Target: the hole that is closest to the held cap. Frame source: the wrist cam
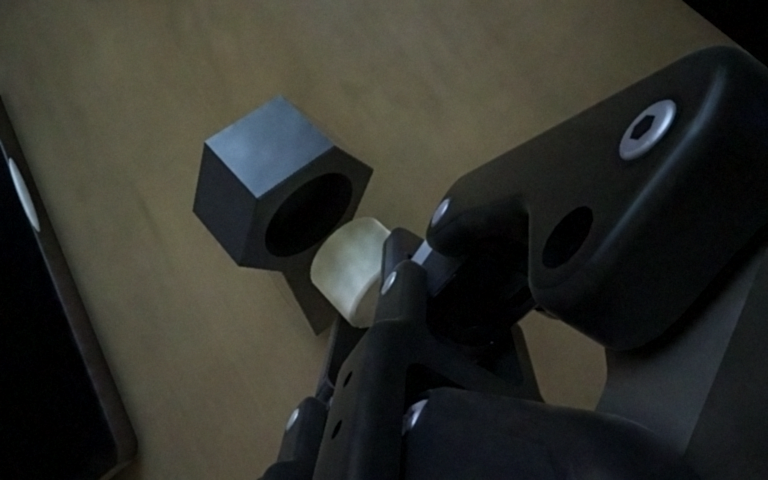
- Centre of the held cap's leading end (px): (347, 253)
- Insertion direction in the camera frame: [-0.66, -0.65, 0.38]
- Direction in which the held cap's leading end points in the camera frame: [-0.64, -0.59, 0.48]
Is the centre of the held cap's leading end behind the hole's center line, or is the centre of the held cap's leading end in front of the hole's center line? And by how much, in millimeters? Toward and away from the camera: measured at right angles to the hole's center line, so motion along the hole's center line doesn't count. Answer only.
Behind, 13.0 mm
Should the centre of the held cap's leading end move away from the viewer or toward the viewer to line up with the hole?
Toward
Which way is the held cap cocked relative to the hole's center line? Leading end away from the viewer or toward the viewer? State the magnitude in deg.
Away, 6.6°
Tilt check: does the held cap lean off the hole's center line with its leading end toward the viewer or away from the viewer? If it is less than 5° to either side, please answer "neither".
Away
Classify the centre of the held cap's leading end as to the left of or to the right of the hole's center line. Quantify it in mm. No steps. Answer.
Right, 0.2 mm
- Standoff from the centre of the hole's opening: 9.9 mm
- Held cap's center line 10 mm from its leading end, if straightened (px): (369, 276)
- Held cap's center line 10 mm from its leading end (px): (369, 275)
